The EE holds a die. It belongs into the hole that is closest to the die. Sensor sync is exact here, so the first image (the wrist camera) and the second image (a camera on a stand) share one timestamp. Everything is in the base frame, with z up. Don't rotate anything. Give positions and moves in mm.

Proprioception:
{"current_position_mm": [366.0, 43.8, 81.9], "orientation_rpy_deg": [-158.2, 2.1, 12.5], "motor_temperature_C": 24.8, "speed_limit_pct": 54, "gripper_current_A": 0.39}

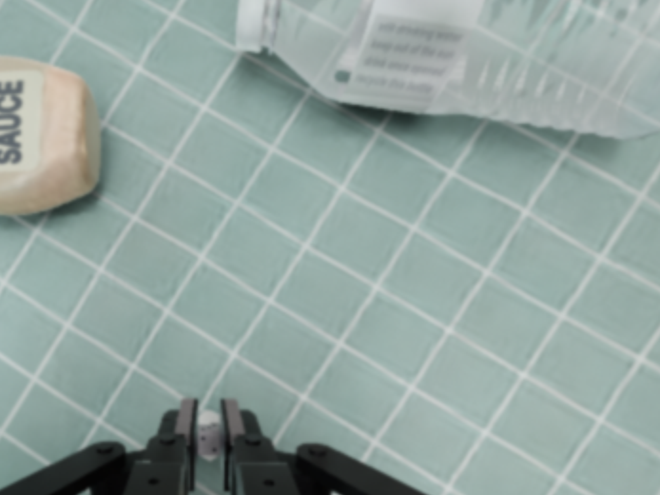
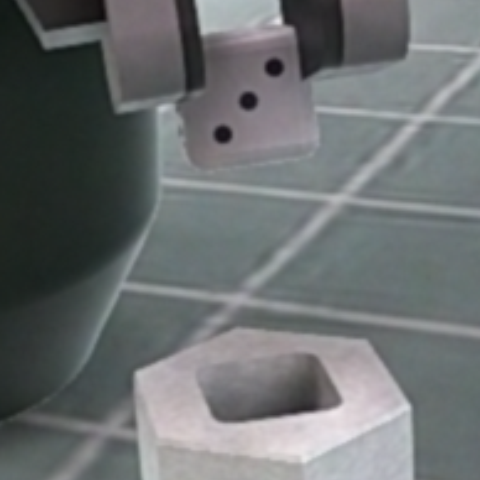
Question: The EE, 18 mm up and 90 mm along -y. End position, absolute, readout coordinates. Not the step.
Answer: [366.0, -46.2, 99.9]
